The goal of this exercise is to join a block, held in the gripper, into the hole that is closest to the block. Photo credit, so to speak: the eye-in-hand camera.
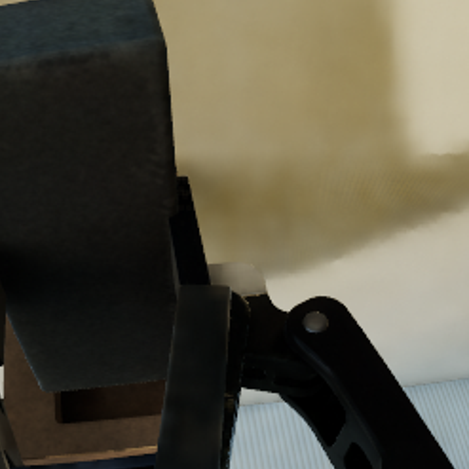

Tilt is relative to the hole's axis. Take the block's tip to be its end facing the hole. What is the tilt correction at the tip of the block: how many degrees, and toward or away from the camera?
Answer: 3° away from the camera
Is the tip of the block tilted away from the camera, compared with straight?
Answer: No
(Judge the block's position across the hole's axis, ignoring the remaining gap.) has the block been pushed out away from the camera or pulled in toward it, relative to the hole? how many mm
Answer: pulled in toward the camera, 2.3 mm
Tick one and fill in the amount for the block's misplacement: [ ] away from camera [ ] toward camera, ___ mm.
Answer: Toward camera, 2.3 mm
